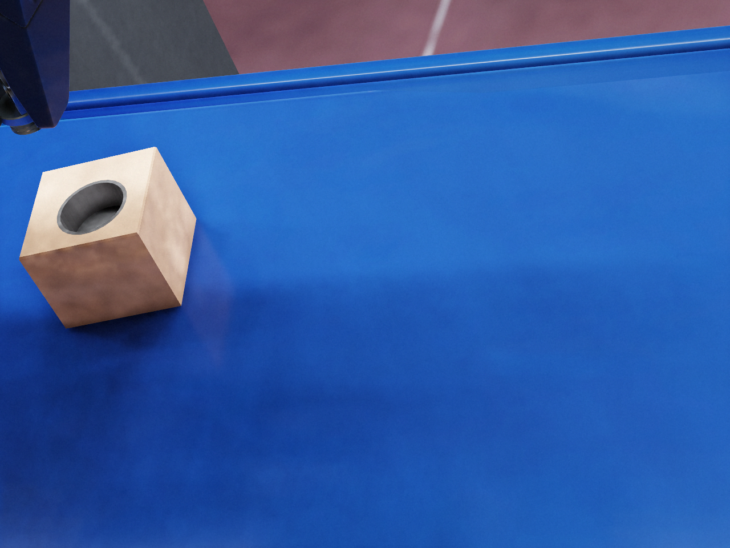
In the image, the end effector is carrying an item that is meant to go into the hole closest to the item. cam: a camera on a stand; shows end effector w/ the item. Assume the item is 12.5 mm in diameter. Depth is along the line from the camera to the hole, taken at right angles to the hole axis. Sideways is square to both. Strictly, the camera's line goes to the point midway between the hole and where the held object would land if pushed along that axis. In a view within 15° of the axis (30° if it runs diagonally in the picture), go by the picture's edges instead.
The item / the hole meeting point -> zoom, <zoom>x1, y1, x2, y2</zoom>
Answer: <zoom>0, 80, 200, 280</zoom>
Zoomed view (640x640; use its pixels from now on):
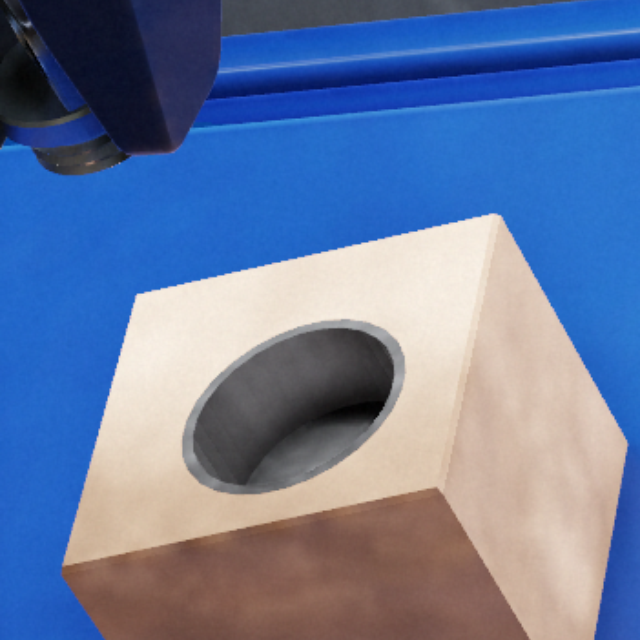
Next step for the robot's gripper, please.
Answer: Swing the item's tail end 2.8° left, pivoting on its lower end. Then push it straight in.
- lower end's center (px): (102, 130)
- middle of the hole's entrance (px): (293, 405)
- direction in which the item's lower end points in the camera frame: [0.26, 0.68, 0.69]
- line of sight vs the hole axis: 54.3°
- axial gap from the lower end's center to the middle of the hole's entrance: 30.6 mm
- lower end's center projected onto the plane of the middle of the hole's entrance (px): (284, 423)
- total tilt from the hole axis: 3.4°
